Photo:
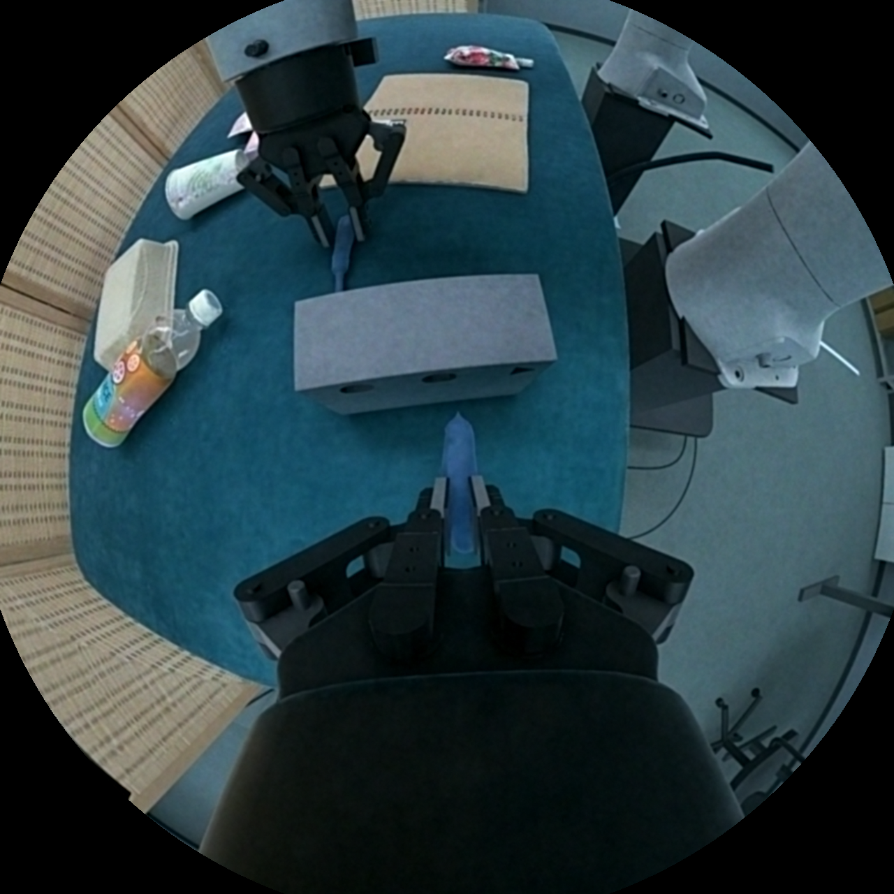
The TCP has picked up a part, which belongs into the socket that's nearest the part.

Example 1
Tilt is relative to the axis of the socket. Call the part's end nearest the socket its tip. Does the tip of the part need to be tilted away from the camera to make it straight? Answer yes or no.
no
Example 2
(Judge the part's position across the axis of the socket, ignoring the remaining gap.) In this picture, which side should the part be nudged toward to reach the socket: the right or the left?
It should be nudged toward the left.
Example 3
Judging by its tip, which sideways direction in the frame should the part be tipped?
Left
